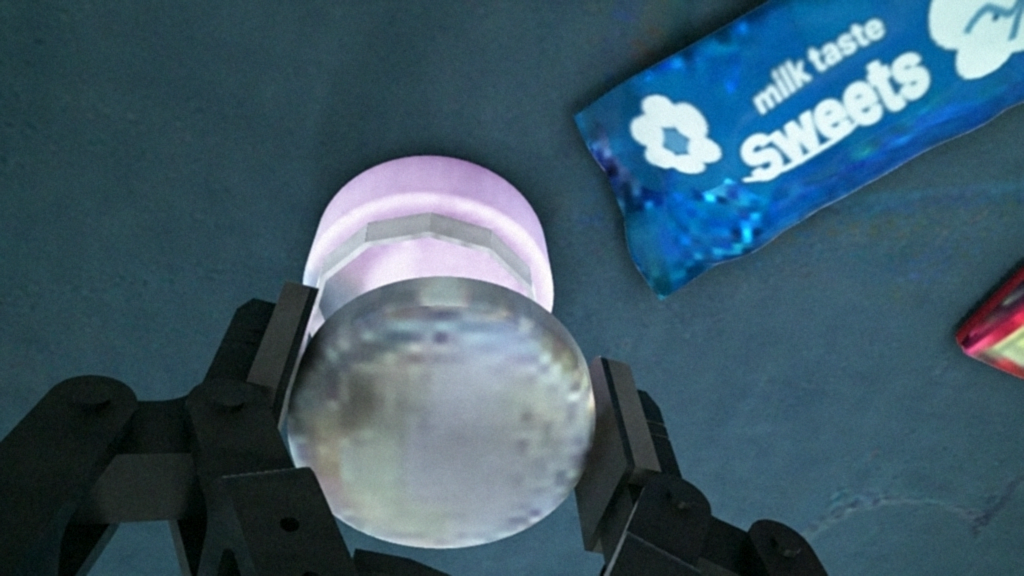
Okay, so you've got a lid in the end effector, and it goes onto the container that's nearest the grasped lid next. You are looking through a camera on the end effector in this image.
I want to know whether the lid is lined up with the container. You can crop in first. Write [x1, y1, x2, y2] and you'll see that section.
[140, 6, 710, 576]
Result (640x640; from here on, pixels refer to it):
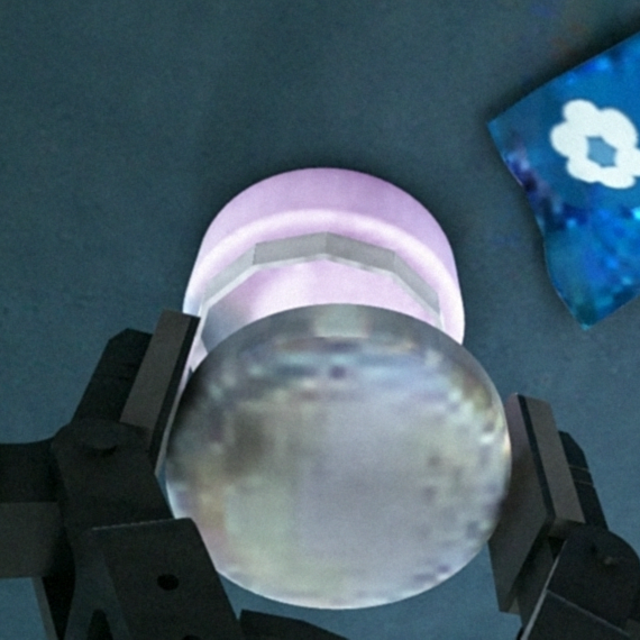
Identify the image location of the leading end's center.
(341, 448)
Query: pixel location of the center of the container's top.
(320, 363)
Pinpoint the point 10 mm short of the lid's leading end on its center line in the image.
(340, 484)
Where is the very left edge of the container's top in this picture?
(188, 358)
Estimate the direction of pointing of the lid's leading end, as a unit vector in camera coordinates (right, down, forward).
[-0.05, -0.50, 0.87]
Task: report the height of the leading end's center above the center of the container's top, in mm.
30 mm
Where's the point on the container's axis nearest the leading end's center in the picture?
(313, 470)
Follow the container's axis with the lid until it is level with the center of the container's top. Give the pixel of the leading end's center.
(344, 343)
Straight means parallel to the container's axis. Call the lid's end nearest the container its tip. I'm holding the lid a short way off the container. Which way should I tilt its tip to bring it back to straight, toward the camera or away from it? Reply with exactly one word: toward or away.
toward
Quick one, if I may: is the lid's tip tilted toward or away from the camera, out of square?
Away
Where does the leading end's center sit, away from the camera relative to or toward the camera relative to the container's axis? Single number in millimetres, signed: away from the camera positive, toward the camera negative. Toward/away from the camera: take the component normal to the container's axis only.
-6
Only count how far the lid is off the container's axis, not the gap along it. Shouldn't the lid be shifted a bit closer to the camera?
No
